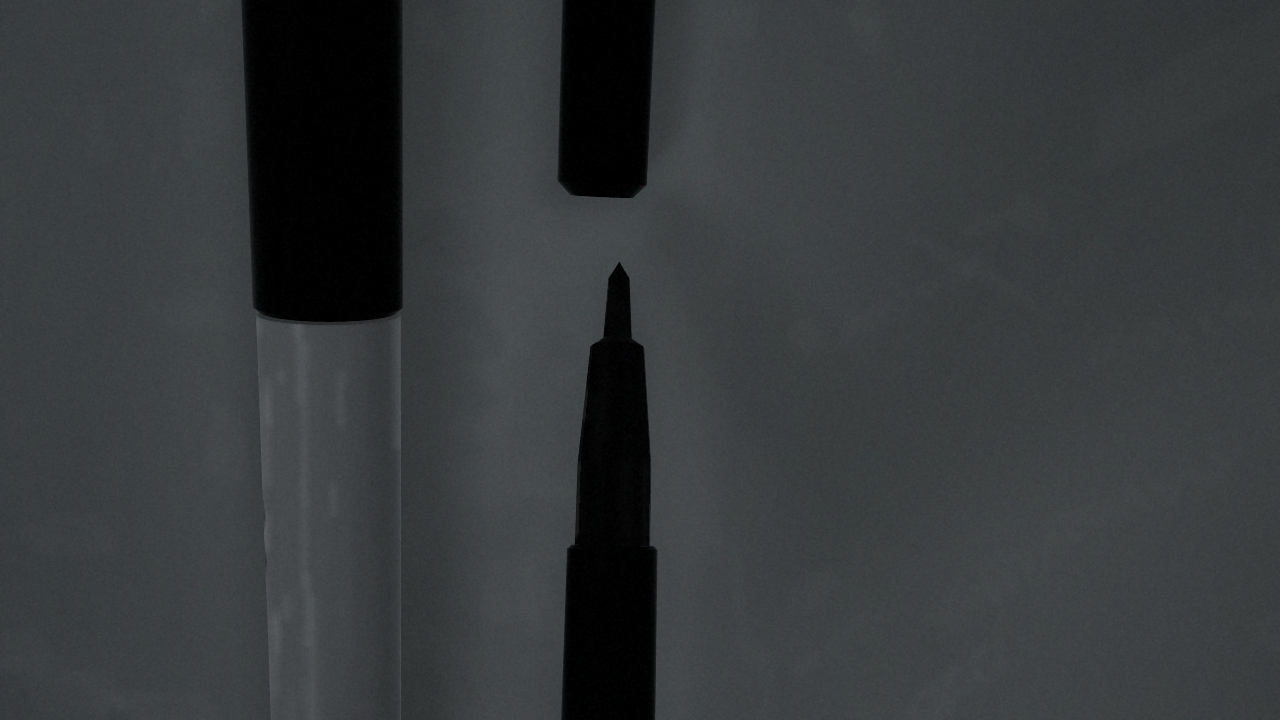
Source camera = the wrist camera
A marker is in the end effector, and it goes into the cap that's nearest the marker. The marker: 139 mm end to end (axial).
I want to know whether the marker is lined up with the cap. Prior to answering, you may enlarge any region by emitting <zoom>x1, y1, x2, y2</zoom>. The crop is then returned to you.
<zoom>430, 90, 860, 520</zoom>
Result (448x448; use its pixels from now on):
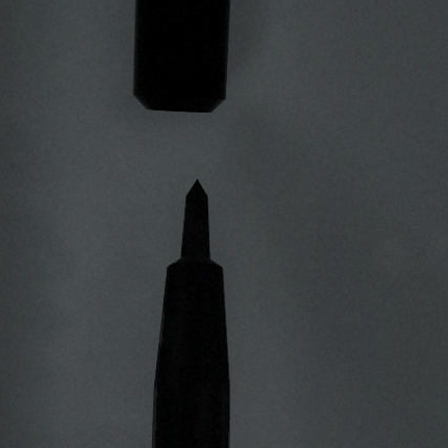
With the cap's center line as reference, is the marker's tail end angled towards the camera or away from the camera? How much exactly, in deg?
towards, 24°
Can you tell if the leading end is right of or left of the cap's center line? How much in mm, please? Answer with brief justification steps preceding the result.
Leading end at (197, 179), cap at (178, 110)
Gap along the axis ≈ 7.2 mm
Pushed straight in, it lands at (200, 112)
Its miss has a component of 21.3 px right
Scale that way ≈ 9.23 px/mm
Offset = 21.3 / 9.23 = 2.3 mm
=> right, 2.3 mm
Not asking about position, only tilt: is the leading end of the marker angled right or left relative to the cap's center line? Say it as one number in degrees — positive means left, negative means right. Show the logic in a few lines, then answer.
Leading end at (197, 179)
20 mm back along its center line: (192, 361)
If it were straight, that would be at (189, 355)
The difference has a component of 2.3 px right
At about 9.17 px/mm, that's 2.3 / 9.17 = 0.3 mm
Its tail end leans asin(0.3 / 20) = 1° that way, so its leading end points left
=> +1
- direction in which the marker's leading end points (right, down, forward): [0.02, -0.98, 0.21]
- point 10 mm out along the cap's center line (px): (175, 201)
